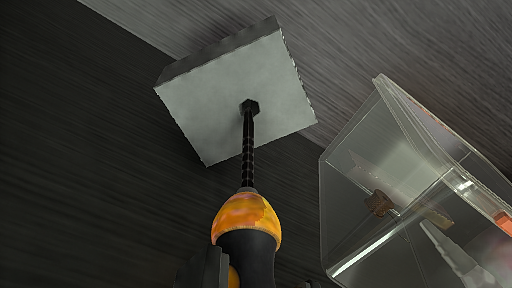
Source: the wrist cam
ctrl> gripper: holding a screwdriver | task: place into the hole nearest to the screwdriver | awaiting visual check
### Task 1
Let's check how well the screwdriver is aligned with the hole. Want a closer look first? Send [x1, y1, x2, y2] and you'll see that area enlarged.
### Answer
[210, 80, 310, 180]
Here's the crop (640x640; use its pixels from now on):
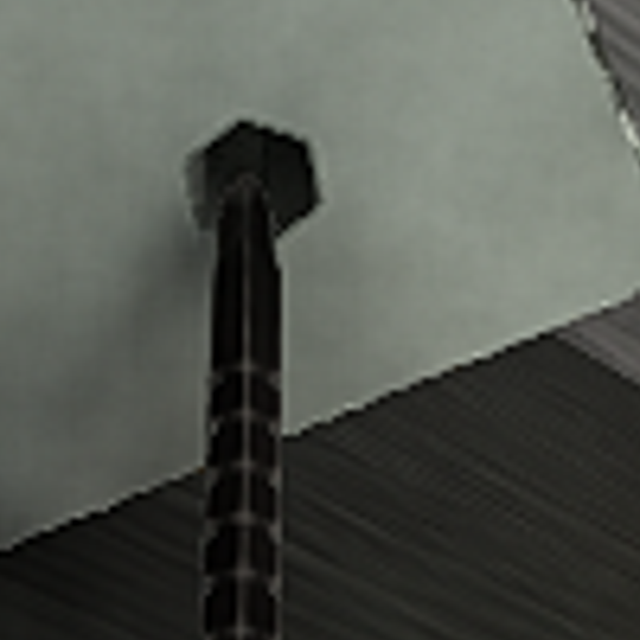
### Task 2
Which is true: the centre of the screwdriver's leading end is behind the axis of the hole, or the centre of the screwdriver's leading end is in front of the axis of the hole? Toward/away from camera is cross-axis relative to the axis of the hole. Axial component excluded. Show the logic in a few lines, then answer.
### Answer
Leading end at (248, 177), hole at (253, 183)
Gap along the axis ≈ 2.1 mm
Pushed straight in, it lands at (248, 166)
Its miss has a component of 17.4 px toward the viewer
Scale that way ≈ 10.76 px/mm
Offset = 17.4 / 10.76 = 1.6 mm
Final answer: In front
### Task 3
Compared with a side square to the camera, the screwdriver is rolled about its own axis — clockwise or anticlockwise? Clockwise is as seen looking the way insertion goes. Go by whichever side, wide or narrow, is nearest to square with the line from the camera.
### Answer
Anticlockwise
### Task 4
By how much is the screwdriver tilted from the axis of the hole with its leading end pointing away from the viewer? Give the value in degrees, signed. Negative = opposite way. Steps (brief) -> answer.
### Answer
If it were straight, the screwdriver would be seen about 26° from end-on
It's seen about 39° from end-on
Its tail end leans 39 - 26 = 13° away from the viewer, so its leading end points toward the viewer
Final answer: -13
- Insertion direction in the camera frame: [-0.03, -0.53, 0.85]
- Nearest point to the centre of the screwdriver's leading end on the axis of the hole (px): (254, 194)
